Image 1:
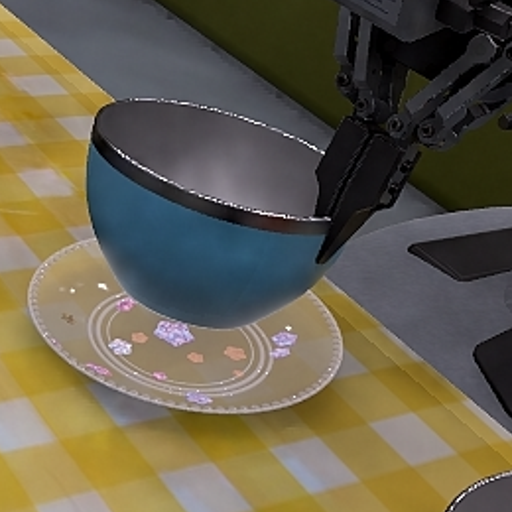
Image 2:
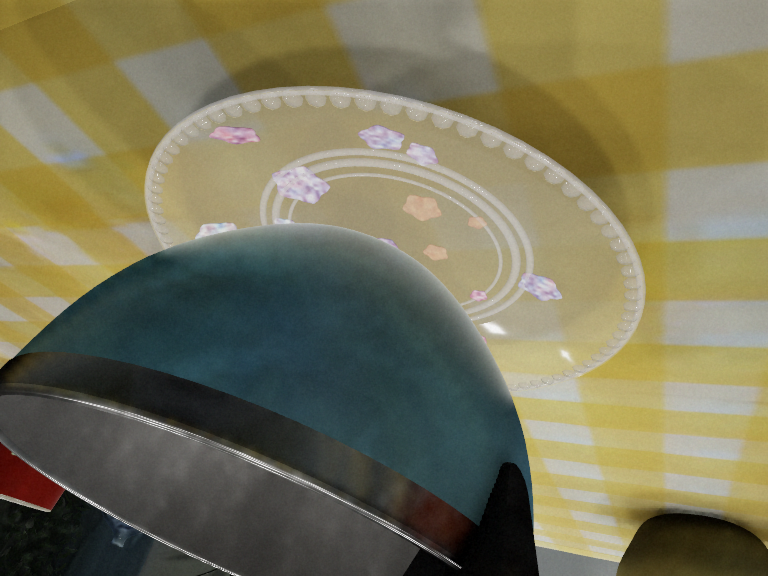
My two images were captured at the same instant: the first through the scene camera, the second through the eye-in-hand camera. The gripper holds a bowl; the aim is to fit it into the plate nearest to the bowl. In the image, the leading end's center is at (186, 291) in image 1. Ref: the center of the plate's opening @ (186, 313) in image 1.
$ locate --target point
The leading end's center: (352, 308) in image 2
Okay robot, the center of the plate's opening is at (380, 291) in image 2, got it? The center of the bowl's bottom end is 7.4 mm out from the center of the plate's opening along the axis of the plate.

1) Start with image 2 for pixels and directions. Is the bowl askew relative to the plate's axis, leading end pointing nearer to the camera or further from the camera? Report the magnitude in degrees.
5.9° further
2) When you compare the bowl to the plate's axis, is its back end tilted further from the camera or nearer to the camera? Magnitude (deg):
5.9° nearer
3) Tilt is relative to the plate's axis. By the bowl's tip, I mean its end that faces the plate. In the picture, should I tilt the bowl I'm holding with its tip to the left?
Yes
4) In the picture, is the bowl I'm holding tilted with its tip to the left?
No
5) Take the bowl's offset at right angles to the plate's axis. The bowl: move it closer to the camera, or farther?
Closer
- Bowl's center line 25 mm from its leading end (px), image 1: (202, 242)
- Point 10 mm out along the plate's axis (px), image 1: (190, 294)
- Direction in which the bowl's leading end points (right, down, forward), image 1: [-0.27, 0.89, 0.36]
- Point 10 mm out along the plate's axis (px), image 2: (372, 320)
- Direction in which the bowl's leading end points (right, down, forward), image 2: [0.32, -0.74, 0.59]
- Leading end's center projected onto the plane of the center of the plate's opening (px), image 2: (359, 287)
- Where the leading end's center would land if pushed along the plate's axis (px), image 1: (183, 305)
